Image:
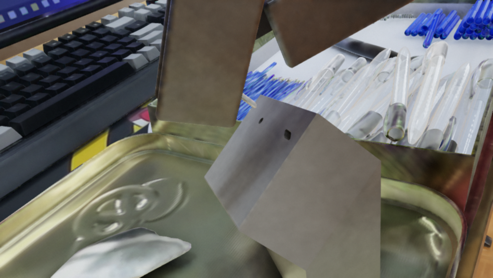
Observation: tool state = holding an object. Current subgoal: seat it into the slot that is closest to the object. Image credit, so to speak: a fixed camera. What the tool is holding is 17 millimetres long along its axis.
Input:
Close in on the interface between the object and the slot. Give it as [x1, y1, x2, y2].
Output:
[220, 70, 320, 170]
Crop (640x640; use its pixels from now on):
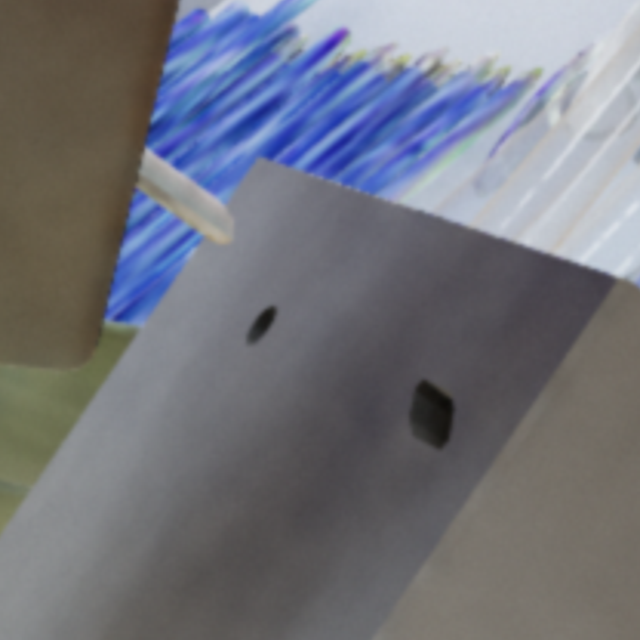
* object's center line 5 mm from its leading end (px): (155, 177)
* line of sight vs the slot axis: 67°
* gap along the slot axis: 16.3 mm
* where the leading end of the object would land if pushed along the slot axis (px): (449, 389)
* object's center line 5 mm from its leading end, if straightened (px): (155, 177)
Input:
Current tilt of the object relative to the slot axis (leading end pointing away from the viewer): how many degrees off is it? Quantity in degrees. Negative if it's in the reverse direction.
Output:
0
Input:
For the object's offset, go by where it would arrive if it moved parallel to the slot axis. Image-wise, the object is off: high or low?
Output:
High
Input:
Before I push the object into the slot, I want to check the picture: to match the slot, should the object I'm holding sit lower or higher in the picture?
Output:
lower
